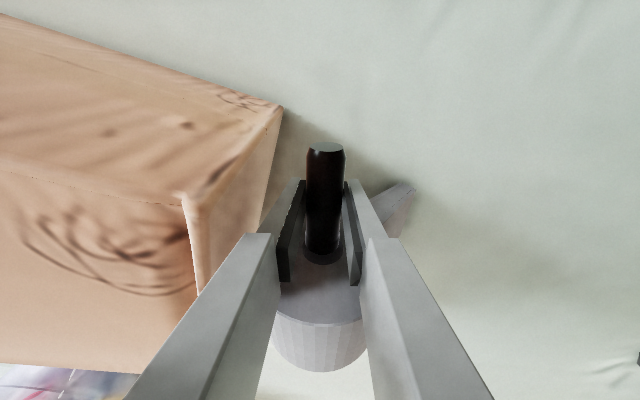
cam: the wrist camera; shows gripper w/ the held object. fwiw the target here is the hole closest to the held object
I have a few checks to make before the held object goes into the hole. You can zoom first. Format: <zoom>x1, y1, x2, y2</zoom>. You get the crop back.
<zoom>200, 110, 410, 320</zoom>
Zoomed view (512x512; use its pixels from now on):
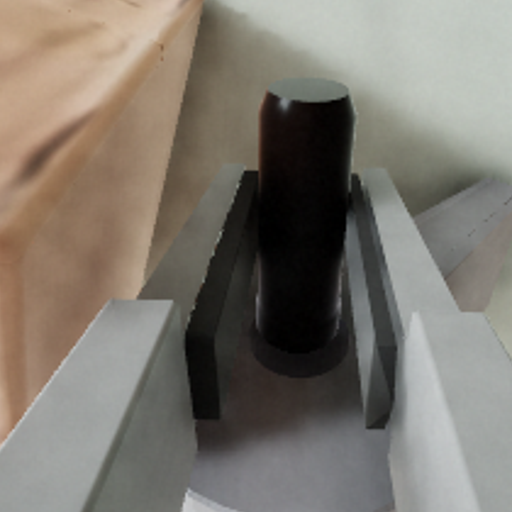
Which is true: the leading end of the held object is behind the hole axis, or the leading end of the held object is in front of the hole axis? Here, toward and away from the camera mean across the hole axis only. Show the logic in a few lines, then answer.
Leading end at [297, 321], hole at [299, 335]
Gap along the axis ≈ 0.4 mm
Pushed straight in, it lands at [297, 322]
Its miss has a component of 12.3 px away from the viewer
Scale that way ≈ 3.8 px/mm
Offset = 12.3 / 3.8 = 3.2 mm
So: Behind
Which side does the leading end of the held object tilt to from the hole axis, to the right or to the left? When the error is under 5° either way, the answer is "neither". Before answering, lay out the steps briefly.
Leading end at [297, 321]
30 mm back along its center line: [303, 190]
If it were straight, that would be at [302, 192]
The difference has a component of 1.5 px to the right
At about 6.05 px/mm, that's 1.5 / 6.05 = 0.2 mm
Its rear end leans asin(0.2 / 30) = 0° that way
So: neither
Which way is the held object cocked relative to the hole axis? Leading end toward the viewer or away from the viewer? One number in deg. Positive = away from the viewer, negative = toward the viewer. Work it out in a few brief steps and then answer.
Leading end at [297, 321]
30 mm back along its center line: [303, 190]
If it were straight, that would be at [302, 192]
The difference has a component of 2.4 px away from the viewer
At about 3.06 px/mm, that's 2.4 / 3.06 = 0.8 mm
Its rear end leans asin(0.8 / 30) = 2° that way, so its leading end points toward the viewer
So: -2
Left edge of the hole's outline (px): [248, 333]
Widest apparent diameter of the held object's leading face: 82 px
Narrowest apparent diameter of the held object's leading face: 59 px
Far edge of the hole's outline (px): [300, 299]
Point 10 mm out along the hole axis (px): [300, 297]
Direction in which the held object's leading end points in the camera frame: [-0.03, 0.84, 0.53]
